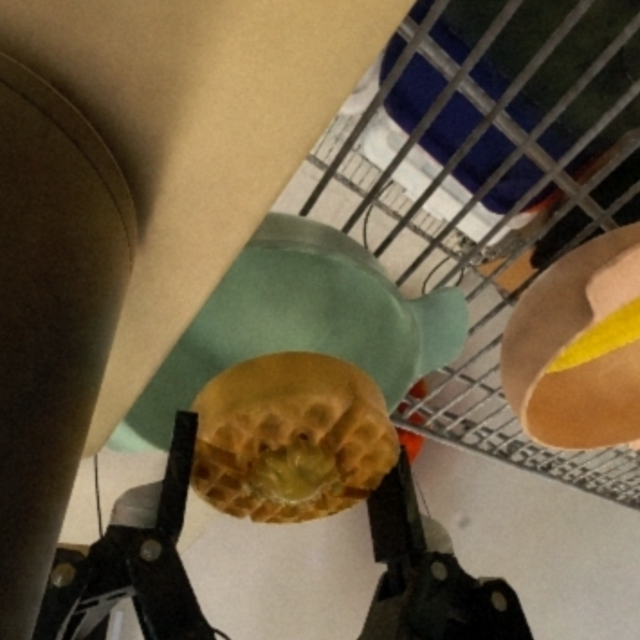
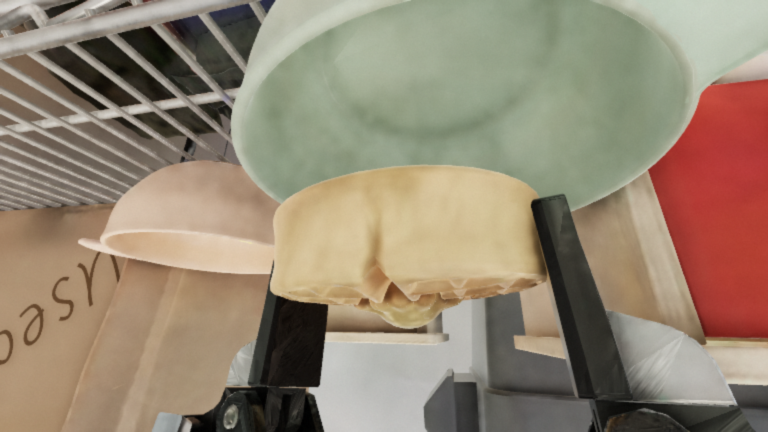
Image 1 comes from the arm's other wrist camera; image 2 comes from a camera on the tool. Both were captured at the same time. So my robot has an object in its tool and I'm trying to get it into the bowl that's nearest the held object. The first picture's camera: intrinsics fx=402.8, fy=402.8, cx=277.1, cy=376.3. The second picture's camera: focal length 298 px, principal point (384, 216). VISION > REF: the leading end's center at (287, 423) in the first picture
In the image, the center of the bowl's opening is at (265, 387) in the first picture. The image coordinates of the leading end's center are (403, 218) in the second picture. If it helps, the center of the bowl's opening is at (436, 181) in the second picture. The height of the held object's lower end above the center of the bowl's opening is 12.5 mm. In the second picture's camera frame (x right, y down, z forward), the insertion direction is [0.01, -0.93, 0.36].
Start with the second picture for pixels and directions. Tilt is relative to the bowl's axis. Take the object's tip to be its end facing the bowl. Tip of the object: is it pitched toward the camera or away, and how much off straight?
Toward, 3.0°
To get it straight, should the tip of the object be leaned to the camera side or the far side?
Lean it 3.0° to the far side.
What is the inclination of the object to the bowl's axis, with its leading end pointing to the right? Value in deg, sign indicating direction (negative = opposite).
-2.6
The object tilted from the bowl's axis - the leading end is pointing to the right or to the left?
Left
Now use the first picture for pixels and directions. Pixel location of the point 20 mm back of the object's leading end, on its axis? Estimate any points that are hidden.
(293, 467)
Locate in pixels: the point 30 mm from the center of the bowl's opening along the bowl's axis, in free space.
(271, 452)
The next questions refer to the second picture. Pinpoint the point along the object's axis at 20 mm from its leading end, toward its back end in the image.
(407, 285)
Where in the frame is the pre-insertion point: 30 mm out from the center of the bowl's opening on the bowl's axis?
(441, 276)
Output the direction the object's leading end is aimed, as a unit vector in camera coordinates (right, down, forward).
[-0.04, -0.95, 0.32]
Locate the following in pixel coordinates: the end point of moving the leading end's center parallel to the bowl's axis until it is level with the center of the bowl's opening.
(402, 181)
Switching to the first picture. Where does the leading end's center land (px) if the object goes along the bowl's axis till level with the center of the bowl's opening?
(283, 398)
